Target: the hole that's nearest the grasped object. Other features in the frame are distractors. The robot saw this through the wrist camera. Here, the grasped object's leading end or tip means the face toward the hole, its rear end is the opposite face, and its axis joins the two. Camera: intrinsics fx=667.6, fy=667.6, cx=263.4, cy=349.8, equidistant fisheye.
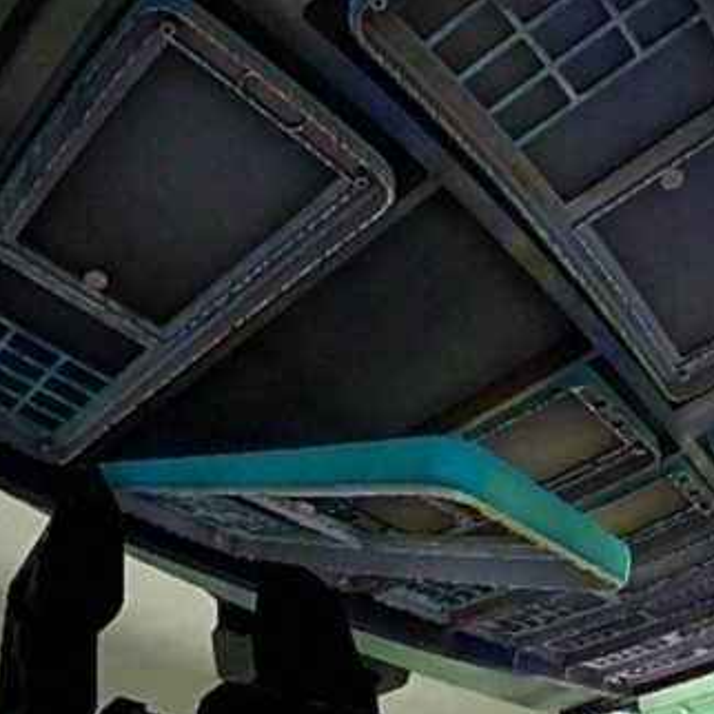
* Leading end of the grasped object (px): (296,503)
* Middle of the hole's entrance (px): (300,427)
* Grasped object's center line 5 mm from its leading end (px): (289,525)
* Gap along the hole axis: 27.5 mm
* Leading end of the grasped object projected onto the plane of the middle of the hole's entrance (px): (300,401)
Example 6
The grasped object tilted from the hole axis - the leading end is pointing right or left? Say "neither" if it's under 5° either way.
Right
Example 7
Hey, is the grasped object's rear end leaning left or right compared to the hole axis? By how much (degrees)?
Left, 14.3°
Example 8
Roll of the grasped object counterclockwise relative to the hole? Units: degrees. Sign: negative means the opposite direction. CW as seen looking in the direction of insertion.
0.1
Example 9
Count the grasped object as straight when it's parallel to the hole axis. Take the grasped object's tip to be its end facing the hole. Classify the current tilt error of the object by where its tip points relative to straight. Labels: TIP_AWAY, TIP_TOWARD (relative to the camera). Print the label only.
TIP_TOWARD
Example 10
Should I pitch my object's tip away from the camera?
Yes.
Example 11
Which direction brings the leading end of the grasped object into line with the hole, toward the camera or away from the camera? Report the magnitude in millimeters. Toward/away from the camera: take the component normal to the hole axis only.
Away, 10.8 mm
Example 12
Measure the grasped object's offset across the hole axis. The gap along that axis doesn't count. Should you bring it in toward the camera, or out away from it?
Out away from it
